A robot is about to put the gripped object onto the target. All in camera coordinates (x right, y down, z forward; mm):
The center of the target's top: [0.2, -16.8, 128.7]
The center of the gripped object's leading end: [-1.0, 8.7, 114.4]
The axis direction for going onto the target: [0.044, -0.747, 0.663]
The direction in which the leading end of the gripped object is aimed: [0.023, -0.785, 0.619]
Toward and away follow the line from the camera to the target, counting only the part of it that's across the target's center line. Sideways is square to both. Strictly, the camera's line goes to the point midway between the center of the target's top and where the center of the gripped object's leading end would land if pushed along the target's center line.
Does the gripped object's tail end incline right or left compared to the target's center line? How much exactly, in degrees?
right, 1°
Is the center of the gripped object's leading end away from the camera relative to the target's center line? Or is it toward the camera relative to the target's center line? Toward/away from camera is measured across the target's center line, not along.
away
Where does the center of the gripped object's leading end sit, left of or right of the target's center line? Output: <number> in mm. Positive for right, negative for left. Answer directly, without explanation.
+0.3
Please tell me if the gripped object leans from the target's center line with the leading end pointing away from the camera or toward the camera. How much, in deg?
toward, 3°
